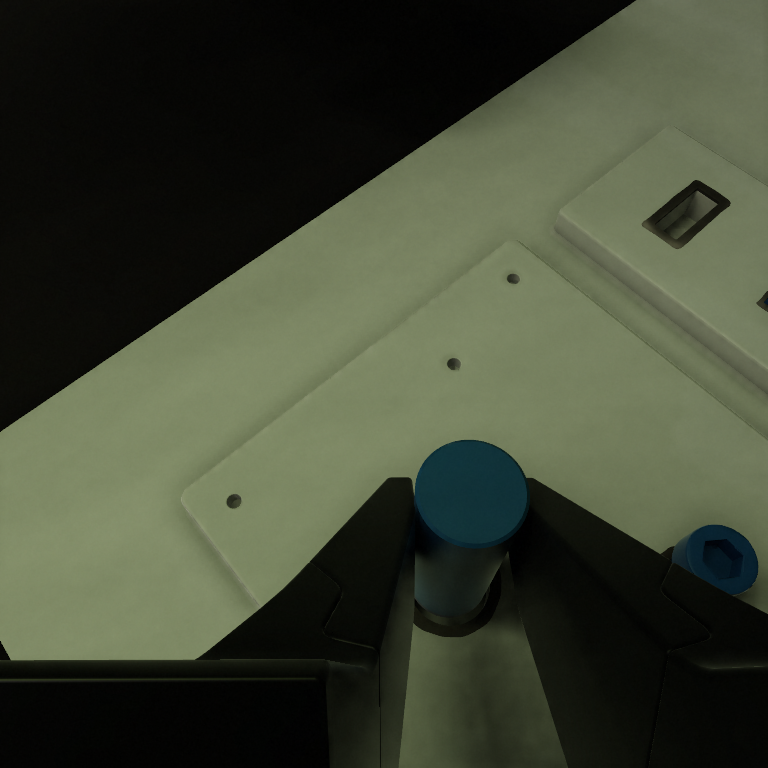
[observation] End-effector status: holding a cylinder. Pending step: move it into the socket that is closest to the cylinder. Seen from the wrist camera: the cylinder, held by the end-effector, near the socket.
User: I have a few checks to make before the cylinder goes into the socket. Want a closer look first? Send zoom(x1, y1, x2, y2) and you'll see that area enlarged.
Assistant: zoom(340, 470, 540, 670)
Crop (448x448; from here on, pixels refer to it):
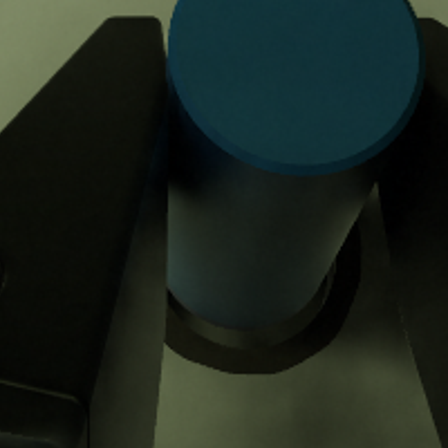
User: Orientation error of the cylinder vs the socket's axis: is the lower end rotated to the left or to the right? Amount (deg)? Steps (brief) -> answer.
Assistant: Lower end at [240, 240]
30 mm back along its center line: [269, 139]
If it were straight, that would be at [262, 164]
The difference has a component of 8.8 px to the right
At about 13.7 px/mm, that's 8.8 / 13.7 = 0.6 mm
Its rear end leans asin(0.6 / 30) = 1° that way, so its lower end points to the left
Answer: Left, 1 degree
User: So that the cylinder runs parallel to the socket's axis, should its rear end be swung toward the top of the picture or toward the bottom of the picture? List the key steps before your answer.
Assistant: Lower end at [240, 240]
30 mm back along its center line: [269, 139]
If it were straight, that would be at [262, 164]
The difference has a component of 24.8 px toward the top of the picture
At about 13.67 px/mm, that's 24.8 / 13.67 = 1.8 mm
Its rear end leans asin(1.8 / 30) = 3° that way, so its lower end points toward the bottom of the picture
Answer: Down
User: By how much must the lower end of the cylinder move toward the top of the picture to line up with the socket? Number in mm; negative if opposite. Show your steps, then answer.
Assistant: Lower end at [240, 240], socket at [244, 252]
Gap along the axis ≈ 4.6 mm
Pushed straight in, it lands at [237, 248]
Its miss has a component of 3.4 px toward the top of the picture
Scale that way ≈ 10.97 px/mm
Offset = 3.4 / 10.97 = 0.3 mm
Answer: -0.3
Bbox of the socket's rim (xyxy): [154, 161, 335, 347]
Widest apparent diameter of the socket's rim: 190 px
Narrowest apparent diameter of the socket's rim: 180 px
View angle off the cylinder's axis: 14 degrees
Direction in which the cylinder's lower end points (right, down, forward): [0.01, 0.50, 0.86]
